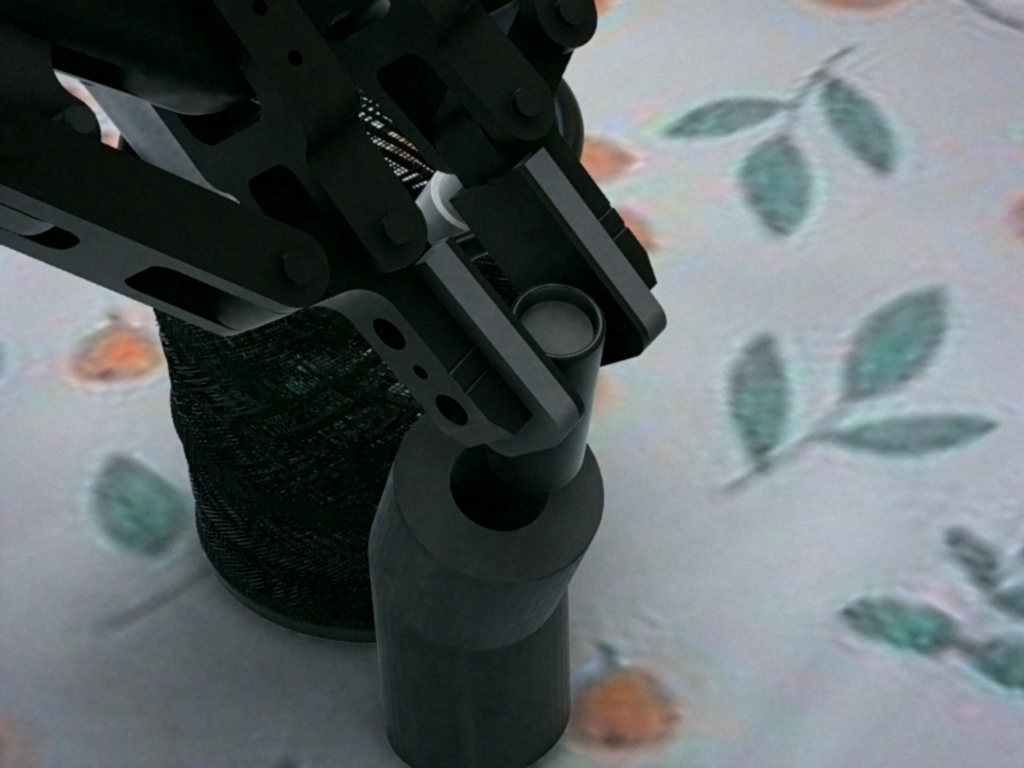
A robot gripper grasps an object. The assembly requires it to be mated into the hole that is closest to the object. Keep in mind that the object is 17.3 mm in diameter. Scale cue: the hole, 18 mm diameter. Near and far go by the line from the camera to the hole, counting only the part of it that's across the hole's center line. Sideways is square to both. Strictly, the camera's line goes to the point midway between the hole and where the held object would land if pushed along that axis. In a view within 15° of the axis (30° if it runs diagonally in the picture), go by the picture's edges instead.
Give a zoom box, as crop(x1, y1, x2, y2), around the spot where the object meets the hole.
crop(340, 260, 680, 600)
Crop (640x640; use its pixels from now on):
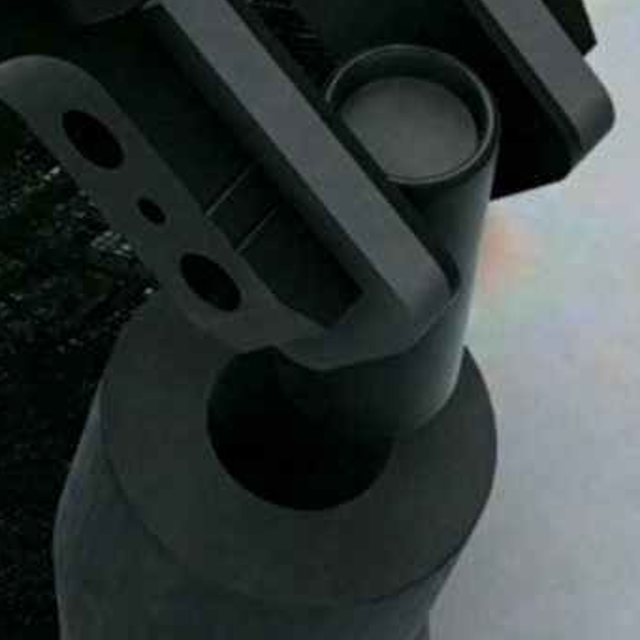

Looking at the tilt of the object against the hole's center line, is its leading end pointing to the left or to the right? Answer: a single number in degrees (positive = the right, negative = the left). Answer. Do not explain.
8

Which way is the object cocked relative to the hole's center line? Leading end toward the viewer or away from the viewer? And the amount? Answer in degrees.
3° toward

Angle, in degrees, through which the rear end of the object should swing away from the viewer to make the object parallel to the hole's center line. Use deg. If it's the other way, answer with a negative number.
-3

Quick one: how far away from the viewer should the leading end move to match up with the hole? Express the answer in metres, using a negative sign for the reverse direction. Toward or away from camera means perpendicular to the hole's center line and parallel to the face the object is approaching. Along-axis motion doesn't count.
-0.0045

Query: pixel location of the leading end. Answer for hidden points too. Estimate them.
(365, 359)

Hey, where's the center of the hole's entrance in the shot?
(300, 422)

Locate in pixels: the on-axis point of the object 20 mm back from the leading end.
(387, 239)

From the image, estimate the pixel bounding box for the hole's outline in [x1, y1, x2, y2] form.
[206, 337, 394, 510]

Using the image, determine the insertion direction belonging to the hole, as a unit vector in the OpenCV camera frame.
[-0.19, 0.46, 0.86]

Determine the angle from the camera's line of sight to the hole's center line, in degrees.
28

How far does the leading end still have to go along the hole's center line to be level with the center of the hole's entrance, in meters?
0.0082 m

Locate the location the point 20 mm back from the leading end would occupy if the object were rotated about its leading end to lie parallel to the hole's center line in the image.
(410, 261)

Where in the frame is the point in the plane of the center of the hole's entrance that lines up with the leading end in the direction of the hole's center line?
(348, 397)
